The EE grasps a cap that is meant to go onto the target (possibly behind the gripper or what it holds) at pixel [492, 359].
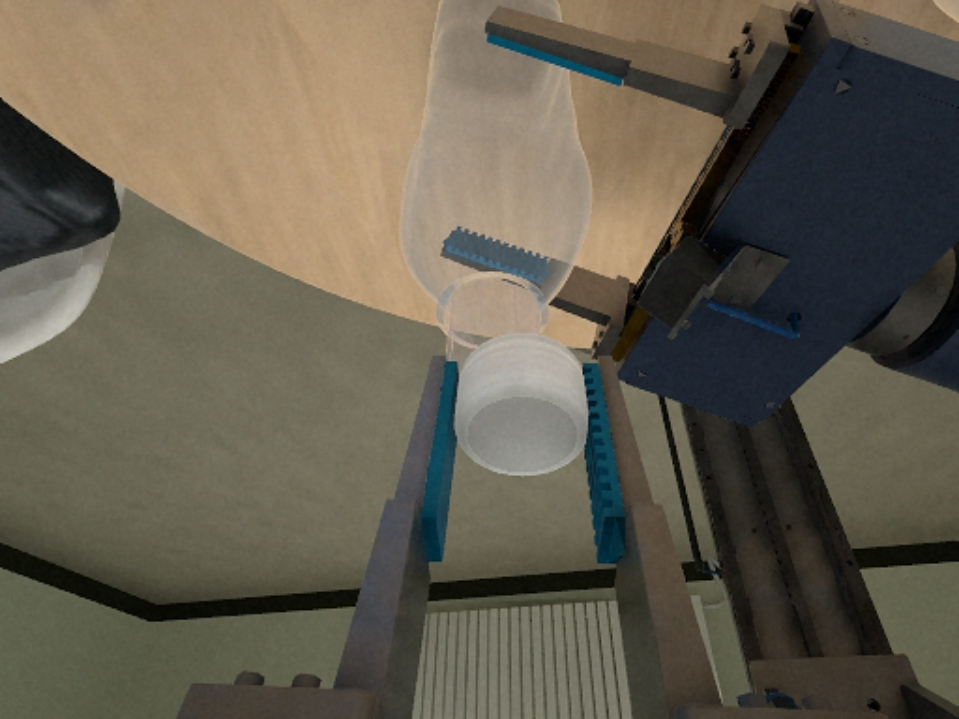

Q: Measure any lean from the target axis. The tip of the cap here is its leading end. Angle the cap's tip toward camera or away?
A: toward
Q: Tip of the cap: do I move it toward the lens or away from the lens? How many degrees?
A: Toward the lens, 12°
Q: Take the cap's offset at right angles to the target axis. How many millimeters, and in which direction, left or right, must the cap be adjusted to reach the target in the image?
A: 8 mm, left
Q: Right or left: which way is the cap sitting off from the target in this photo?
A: right
